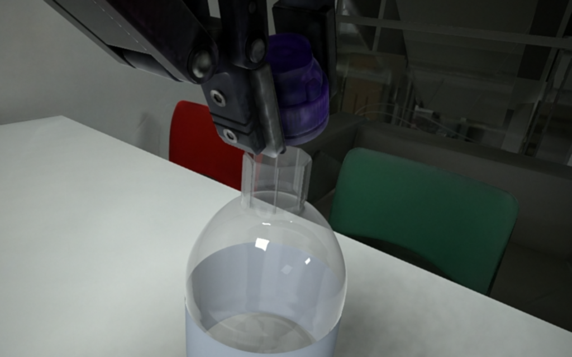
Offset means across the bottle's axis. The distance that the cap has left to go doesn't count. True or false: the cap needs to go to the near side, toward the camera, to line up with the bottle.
True

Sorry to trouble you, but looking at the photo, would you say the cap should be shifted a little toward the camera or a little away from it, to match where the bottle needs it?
toward

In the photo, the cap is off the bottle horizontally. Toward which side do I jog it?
The left side

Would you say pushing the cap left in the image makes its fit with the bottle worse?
No

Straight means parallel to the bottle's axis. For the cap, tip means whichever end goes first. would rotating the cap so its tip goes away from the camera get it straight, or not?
no

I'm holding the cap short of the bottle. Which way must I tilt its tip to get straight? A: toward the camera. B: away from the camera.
A

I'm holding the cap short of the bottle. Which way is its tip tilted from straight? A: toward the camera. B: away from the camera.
B

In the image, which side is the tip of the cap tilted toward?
Right
